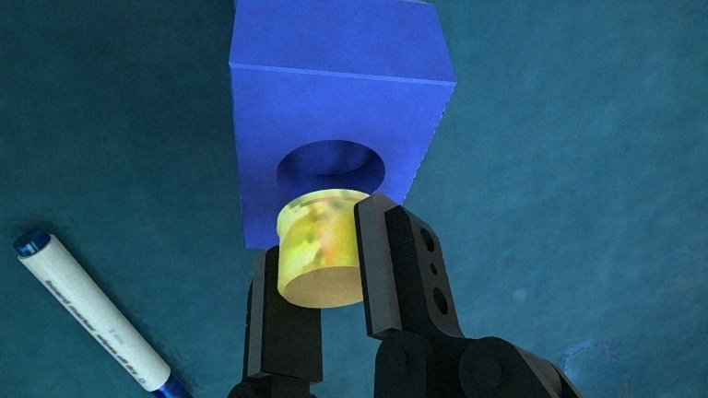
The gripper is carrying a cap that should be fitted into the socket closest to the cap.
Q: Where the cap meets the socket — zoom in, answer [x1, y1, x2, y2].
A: [240, 160, 460, 380]
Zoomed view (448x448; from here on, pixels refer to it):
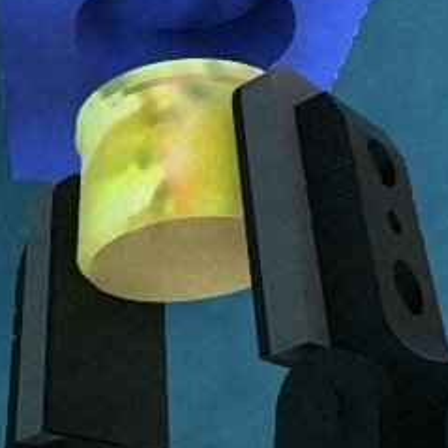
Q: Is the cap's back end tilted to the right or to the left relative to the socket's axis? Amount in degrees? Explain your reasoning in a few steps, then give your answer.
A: Leading end at [187, 120]
20 mm back along its center line: [194, 244]
If it were straight, that would be at [192, 244]
The difference has a component of 1.8 px to the right
At about 7.24 px/mm, that's 1.8 / 7.24 = 0.2 mm
Its back end leans asin(0.2 / 20) = 1° that way, so its leading end points to the left
Answer: Right, 1°
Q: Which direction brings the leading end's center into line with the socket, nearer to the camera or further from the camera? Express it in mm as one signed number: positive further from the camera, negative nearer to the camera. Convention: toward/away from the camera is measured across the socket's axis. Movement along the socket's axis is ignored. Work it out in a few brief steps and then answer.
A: Leading end at [187, 120], socket at [185, 32]
Gap along the axis ≈ 13.8 mm
Pushed straight in, it lands at [183, 46]
Its miss has a component of 14.0 px further from the camera
Scale that way ≈ 3.82 px/mm
Offset = 14.0 / 3.82 = 3.7 mm
Answer: -3.7
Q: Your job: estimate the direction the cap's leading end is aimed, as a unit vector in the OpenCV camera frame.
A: [-0.08, -0.82, 0.56]
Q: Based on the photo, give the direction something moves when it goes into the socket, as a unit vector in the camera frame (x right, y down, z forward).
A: [-0.07, -0.82, 0.56]
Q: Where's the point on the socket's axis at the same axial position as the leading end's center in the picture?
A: [189, 107]
